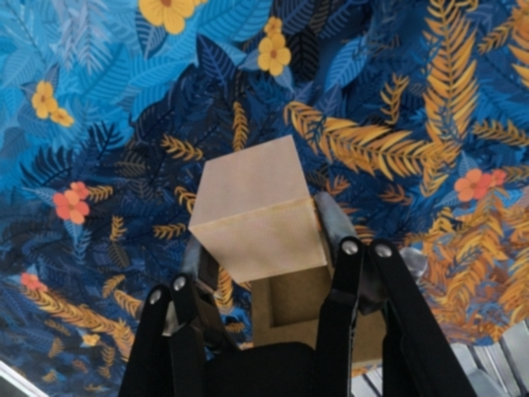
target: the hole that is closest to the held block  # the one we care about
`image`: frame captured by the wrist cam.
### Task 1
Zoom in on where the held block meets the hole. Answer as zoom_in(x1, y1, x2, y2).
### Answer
zoom_in(150, 130, 400, 380)
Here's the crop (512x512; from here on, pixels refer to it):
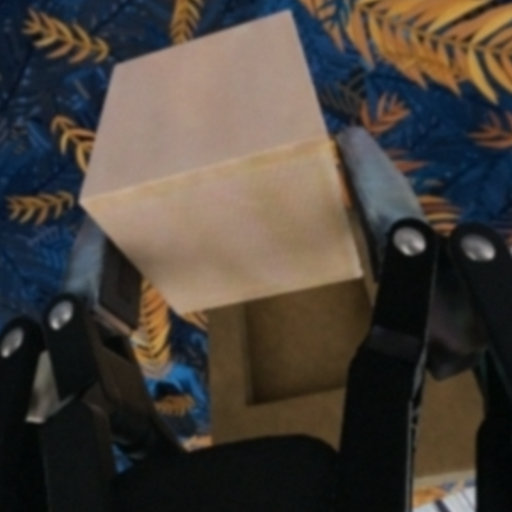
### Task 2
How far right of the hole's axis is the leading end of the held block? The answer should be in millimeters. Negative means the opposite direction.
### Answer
-0.4
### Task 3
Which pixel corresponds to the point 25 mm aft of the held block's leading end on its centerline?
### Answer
(237, 176)
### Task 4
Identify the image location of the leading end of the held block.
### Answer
(258, 221)
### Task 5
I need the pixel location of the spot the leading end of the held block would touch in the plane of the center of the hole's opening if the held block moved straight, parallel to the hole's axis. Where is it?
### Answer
(298, 308)
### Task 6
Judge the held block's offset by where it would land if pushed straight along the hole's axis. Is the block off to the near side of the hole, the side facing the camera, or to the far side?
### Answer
far
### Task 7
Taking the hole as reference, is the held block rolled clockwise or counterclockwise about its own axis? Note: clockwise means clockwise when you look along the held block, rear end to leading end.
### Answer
clockwise
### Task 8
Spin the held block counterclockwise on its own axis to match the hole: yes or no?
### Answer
yes
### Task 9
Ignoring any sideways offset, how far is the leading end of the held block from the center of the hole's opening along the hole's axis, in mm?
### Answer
69.6 mm
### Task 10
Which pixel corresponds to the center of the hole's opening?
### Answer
(305, 319)
